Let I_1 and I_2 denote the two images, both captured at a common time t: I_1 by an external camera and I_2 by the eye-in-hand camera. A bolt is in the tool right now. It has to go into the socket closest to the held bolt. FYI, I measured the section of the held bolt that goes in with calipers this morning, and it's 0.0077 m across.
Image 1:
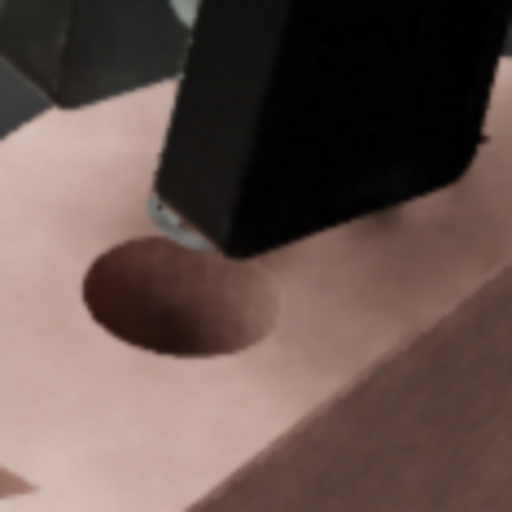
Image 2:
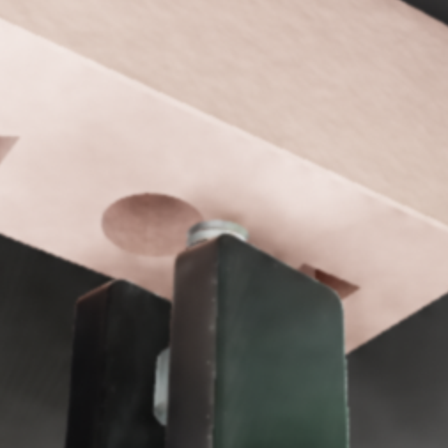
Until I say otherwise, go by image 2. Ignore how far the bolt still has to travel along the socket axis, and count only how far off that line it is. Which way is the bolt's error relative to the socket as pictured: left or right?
Right
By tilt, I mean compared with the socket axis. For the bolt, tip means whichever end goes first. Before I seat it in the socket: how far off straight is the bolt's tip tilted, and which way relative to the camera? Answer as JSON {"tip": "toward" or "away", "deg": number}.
{"tip": "toward", "deg": 7}
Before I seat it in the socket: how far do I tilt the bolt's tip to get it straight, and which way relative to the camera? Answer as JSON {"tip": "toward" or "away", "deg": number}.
{"tip": "away", "deg": 7}
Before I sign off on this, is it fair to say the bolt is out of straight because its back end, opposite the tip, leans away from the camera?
Yes
